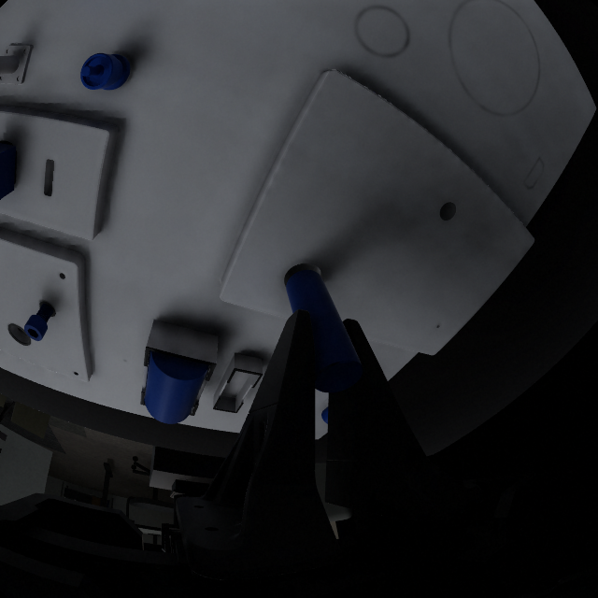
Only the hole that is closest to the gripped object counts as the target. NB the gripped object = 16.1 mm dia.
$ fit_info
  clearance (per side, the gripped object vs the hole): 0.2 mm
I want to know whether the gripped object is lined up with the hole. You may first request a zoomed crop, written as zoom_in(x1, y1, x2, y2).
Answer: zoom_in(200, 220, 400, 420)
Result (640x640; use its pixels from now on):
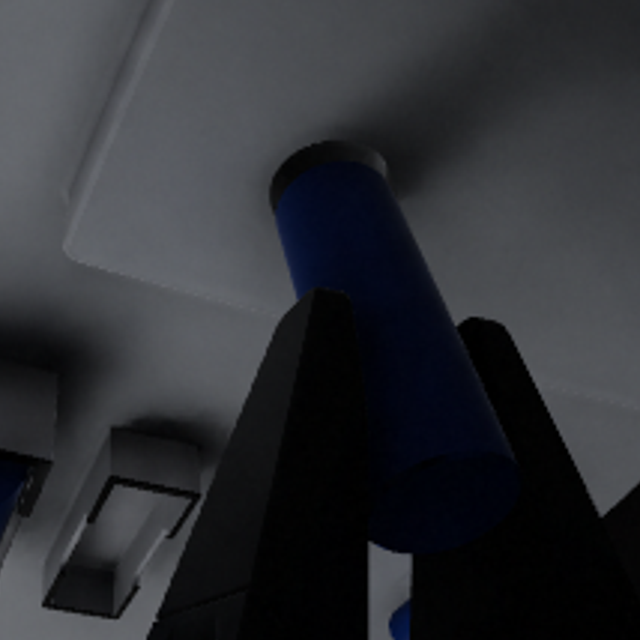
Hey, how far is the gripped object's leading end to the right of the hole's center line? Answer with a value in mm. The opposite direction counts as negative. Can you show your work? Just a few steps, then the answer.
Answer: Leading end at (334, 210), hole at (331, 191)
Gap along the axis ≈ 4.8 mm
Pushed straight in, it lands at (329, 189)
Its miss has a component of 1.2 px to the left
Scale that way ≈ 7.26 px/mm
Offset = 1.2 / 7.26 = 0.2 mm
Final answer: -0.2
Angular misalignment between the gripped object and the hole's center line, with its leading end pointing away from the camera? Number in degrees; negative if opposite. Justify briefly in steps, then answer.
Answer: If it were straight, the gripped object would be seen about 39° from end-on
It's seen about 38° from end-on
Its back end leans 39 - 38 = 1° nearer to the camera, so its leading end points further from the camera
Final answer: 1
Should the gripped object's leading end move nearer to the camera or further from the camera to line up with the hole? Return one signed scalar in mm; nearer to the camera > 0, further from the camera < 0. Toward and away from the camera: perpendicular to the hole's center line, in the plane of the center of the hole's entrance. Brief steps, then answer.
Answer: Leading end at (334, 210), hole at (331, 191)
Gap along the axis ≈ 4.8 mm
Pushed straight in, it lands at (329, 189)
Its miss has a component of 3.1 px nearer to the camera
Scale that way ≈ 5.76 px/mm
Offset = 3.1 / 5.76 = 0.5 mm
Final answer: -0.5
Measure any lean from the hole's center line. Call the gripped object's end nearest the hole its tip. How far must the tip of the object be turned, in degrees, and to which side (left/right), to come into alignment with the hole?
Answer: 4 degrees, right
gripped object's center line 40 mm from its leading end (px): (418, 435)
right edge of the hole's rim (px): (390, 177)
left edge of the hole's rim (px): (272, 206)
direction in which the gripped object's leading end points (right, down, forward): [-0.20, -0.61, 0.77]
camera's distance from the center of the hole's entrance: 12.7 cm
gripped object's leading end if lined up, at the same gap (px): (336, 212)
